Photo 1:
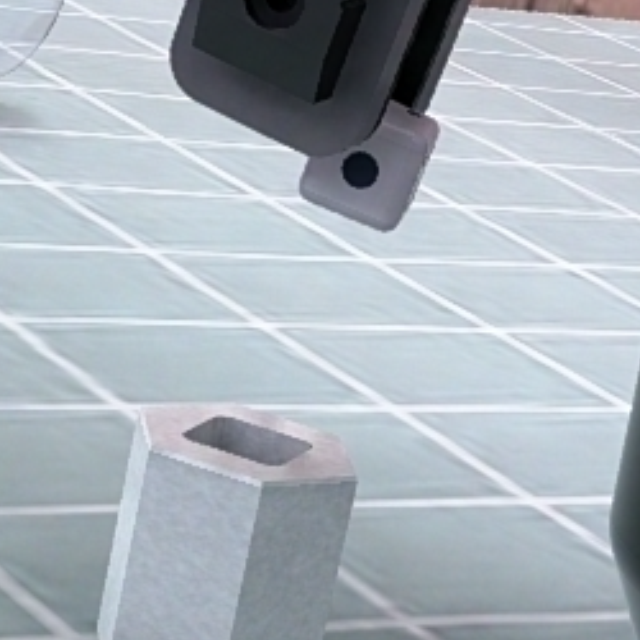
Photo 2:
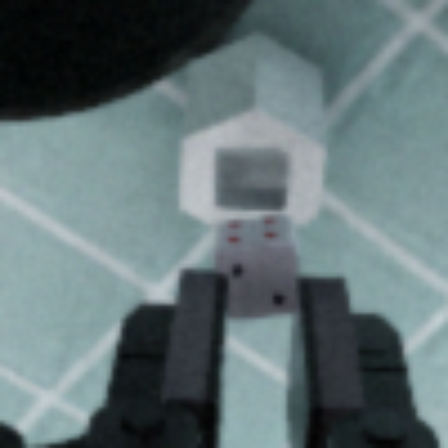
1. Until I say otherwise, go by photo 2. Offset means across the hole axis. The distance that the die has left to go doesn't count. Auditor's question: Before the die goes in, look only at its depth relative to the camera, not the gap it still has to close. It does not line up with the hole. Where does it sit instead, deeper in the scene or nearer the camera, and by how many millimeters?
Nearer the camera, 6.3 mm
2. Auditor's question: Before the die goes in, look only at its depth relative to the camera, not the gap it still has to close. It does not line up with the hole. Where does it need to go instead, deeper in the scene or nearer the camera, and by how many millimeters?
Deeper in the scene, 6.3 mm
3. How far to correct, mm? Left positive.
1.3 mm
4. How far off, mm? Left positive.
-1.3 mm
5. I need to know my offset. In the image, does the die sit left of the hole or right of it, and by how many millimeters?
Right of it, 1.3 mm
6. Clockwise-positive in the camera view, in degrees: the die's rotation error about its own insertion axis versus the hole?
-12°
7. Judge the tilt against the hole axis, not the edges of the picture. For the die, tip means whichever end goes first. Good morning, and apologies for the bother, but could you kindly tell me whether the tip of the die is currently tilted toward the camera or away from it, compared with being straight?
Away
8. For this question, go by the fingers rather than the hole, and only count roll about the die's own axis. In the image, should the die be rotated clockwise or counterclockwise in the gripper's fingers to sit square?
clockwise
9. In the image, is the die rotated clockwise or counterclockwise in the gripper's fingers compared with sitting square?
counterclockwise
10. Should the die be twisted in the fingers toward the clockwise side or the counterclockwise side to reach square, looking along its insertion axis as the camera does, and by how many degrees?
the clockwise side, 11 degrees
